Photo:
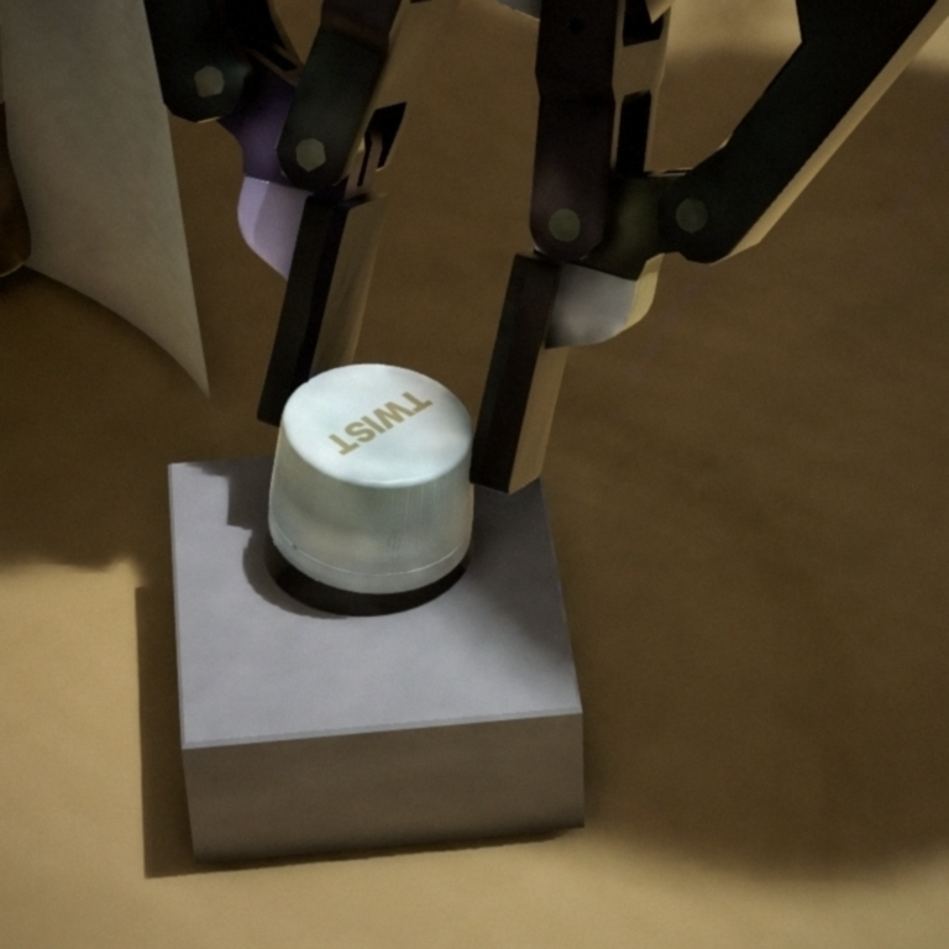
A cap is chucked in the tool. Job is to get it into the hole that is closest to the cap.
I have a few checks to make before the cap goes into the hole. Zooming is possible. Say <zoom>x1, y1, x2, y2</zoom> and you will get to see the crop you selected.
<zoom>180, 310, 560, 690</zoom>
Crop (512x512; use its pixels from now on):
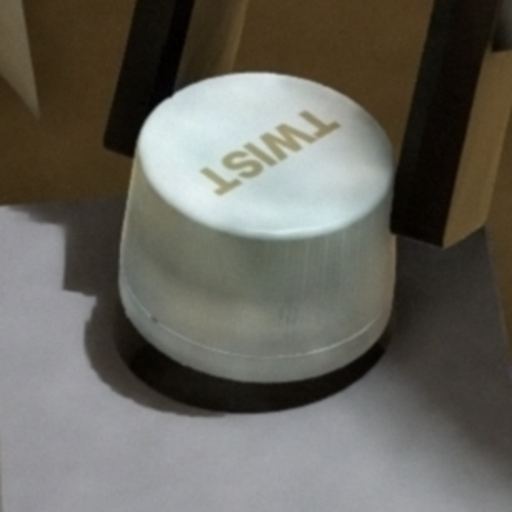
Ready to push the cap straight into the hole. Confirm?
Not yet. Swing the cap's top 7.0° left, pivoting on its bottom. Shift the cap 0.7 mm toward the camera. Then push it straight in.
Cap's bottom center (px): (255, 289)
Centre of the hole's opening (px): (254, 318)
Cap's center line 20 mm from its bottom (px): (268, 161)
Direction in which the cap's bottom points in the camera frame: [-0.09, 0.74, 0.66]
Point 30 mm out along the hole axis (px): (240, 122)
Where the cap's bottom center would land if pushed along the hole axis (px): (257, 314)
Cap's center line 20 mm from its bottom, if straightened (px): (247, 158)
